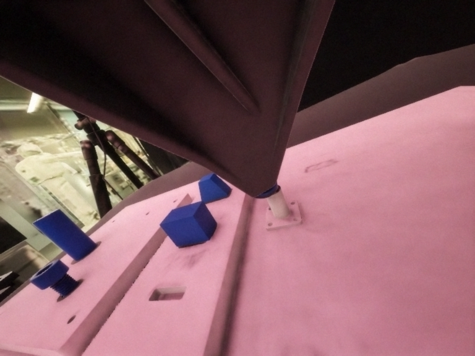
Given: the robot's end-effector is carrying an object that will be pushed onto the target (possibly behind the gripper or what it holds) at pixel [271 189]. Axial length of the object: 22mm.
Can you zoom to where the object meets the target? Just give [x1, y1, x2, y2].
[220, 160, 320, 260]
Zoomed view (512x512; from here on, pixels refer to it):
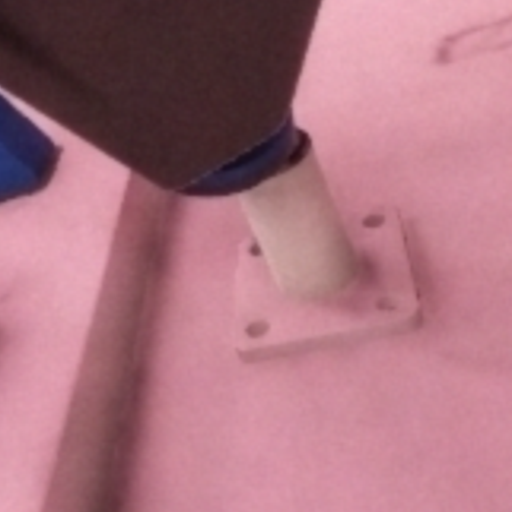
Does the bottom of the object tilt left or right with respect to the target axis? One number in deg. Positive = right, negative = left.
-8
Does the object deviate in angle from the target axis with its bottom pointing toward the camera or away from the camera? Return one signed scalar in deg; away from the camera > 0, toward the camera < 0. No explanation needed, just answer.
+17
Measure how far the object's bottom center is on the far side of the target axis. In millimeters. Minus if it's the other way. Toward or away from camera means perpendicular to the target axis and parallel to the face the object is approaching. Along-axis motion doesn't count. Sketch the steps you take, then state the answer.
Bottom at (218, 143), target at (265, 149)
Gap along the axis ≈ 2.2 mm
Pushed straight on, it lands at (226, 161)
Its miss has a component of 3.4 px away from the camera
Scale that way ≈ 5.22 px/mm
Offset = 3.4 / 5.22 = 0.7 mm
=> +0.7
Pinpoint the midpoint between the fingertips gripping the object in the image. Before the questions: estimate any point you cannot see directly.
(215, 90)
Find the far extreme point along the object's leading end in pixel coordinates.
(202, 95)
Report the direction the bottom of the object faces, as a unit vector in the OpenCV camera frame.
[0.27, 0.74, 0.62]
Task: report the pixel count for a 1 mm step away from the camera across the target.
5.3
